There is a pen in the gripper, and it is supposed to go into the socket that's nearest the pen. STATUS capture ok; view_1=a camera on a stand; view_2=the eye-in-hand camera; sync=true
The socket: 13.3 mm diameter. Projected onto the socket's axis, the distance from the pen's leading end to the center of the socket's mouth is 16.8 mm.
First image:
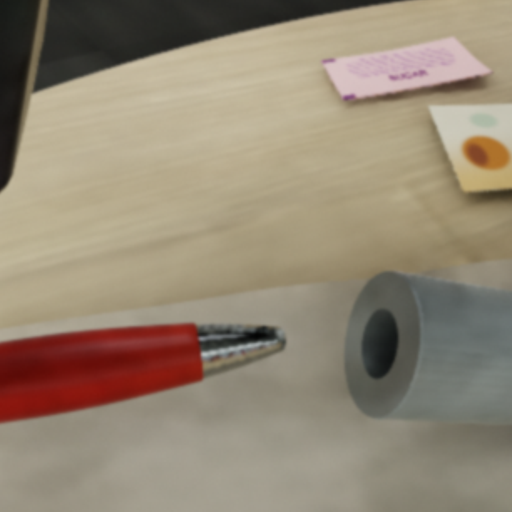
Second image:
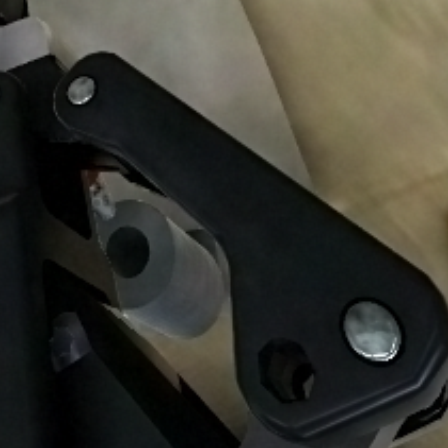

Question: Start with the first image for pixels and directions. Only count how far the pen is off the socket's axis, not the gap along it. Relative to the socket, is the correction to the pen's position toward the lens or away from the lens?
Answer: Toward the lens

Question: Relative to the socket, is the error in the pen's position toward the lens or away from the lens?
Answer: Away from the lens

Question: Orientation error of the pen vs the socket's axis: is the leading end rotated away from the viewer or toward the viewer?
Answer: toward

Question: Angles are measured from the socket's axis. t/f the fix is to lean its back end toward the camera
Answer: true

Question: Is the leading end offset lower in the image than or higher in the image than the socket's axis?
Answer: lower

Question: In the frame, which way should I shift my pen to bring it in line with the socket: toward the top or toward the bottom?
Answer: top

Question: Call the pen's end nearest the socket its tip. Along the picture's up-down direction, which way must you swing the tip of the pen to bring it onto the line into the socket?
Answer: Downward

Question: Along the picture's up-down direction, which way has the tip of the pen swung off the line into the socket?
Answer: Upward
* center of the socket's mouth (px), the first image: [379, 343]
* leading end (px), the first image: [284, 338]
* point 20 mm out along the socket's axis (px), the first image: [280, 333]
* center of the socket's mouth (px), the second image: [127, 251]
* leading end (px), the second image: [109, 213]
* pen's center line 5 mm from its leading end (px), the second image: [100, 201]
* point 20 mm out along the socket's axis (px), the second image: [95, 230]
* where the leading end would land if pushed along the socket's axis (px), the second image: [135, 232]
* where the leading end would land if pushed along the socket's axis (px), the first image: [364, 346]
